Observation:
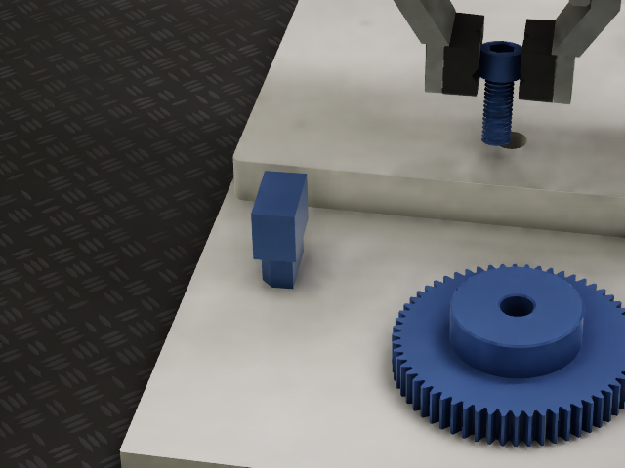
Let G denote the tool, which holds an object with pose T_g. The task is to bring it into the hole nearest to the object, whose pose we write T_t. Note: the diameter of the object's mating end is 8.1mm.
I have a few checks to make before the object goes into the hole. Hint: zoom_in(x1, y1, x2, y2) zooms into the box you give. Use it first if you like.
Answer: zoom_in(370, 10, 570, 210)
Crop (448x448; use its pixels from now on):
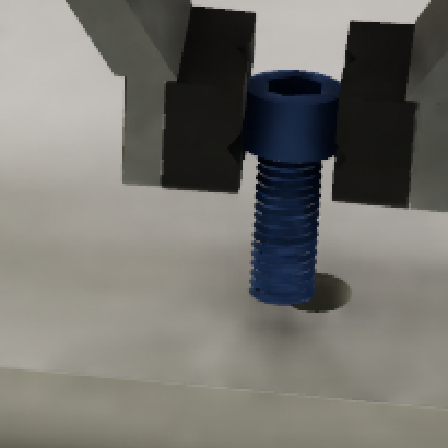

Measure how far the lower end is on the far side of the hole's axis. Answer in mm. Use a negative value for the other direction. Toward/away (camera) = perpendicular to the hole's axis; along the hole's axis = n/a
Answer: -6.9

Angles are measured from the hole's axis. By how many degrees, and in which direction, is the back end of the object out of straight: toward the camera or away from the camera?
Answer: 11°, away from the camera

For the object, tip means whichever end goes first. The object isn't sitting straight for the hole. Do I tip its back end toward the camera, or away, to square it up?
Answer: Toward

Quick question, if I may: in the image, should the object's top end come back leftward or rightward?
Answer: It should come back 2° leftward.

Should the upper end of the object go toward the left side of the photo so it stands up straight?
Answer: Yes

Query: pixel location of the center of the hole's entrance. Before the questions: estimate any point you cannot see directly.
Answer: (315, 291)

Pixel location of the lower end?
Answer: (281, 294)

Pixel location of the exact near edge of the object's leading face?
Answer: (281, 307)

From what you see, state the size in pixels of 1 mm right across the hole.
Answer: 7.9

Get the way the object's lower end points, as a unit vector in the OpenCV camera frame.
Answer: [-0.03, 0.91, 0.42]

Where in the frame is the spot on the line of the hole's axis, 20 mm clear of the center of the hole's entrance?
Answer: (320, 156)

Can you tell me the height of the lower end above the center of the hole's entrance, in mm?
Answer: 3.9

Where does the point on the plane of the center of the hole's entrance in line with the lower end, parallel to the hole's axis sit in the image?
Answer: (280, 320)

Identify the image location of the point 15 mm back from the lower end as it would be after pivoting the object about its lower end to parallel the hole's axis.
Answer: (284, 192)

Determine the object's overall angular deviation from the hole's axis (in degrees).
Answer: 11
